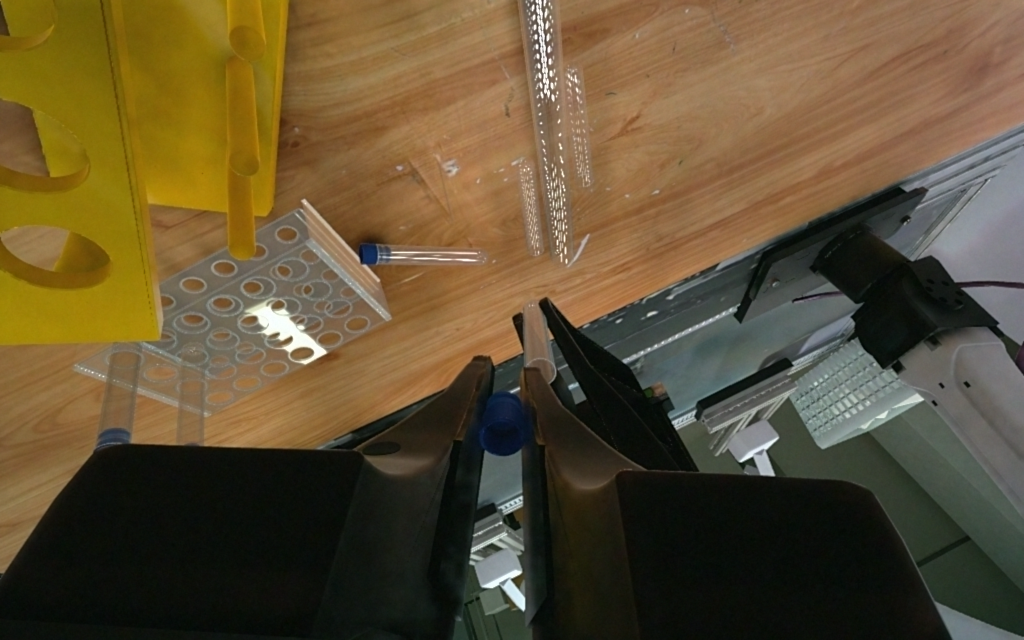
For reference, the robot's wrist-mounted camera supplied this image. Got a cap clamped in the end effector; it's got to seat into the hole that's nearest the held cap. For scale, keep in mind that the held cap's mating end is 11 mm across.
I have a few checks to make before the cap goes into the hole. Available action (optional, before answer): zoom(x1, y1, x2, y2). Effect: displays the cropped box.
zoom(440, 320, 590, 470)
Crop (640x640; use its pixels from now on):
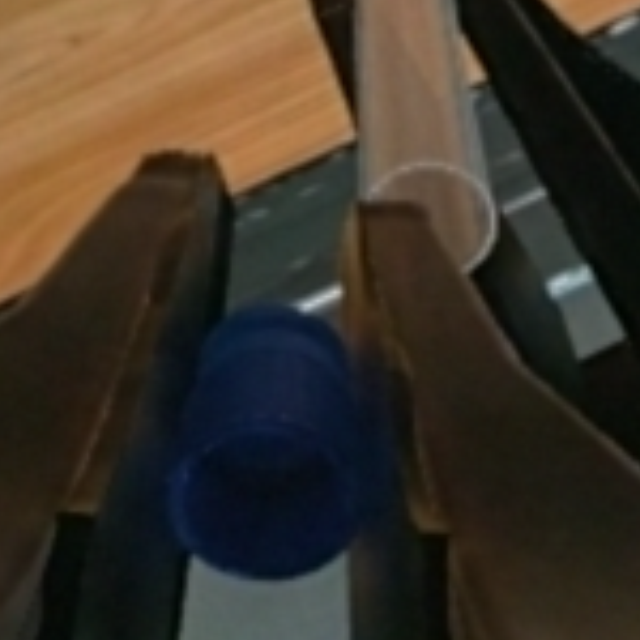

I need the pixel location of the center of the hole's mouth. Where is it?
[427, 223]

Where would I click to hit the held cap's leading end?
[275, 357]

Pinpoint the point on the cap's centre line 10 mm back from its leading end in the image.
[269, 441]

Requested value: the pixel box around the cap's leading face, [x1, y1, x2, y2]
[201, 293, 350, 419]

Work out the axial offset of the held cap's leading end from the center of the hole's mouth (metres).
0.0303

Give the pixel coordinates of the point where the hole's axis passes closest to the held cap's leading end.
[447, 415]

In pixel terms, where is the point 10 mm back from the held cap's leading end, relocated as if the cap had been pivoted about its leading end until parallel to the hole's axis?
[271, 436]

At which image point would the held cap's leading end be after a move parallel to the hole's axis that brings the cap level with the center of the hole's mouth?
[284, 173]

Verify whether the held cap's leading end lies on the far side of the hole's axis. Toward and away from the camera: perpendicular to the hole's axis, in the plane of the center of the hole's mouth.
No

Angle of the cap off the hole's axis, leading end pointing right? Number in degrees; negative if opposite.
0.8

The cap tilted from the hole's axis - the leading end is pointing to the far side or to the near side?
Near side

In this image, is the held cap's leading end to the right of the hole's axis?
No

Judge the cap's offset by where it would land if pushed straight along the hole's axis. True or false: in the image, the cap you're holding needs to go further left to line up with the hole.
False

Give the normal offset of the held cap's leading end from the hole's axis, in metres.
0.0136
